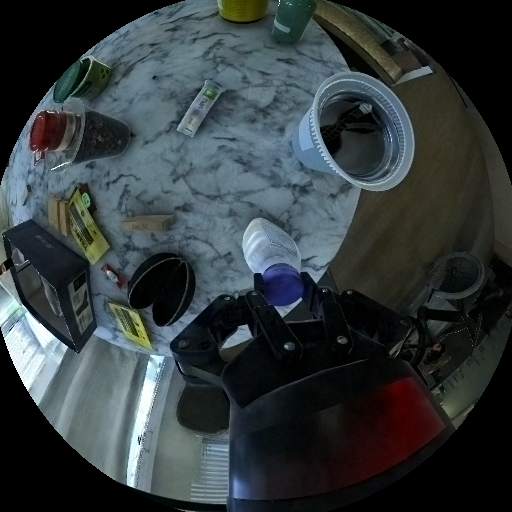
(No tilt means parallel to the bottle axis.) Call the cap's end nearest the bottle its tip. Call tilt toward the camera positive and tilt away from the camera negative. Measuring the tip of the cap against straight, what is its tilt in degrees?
+7.7°
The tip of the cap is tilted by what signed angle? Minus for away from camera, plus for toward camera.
+7.7°
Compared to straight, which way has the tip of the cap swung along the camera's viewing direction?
Toward the camera
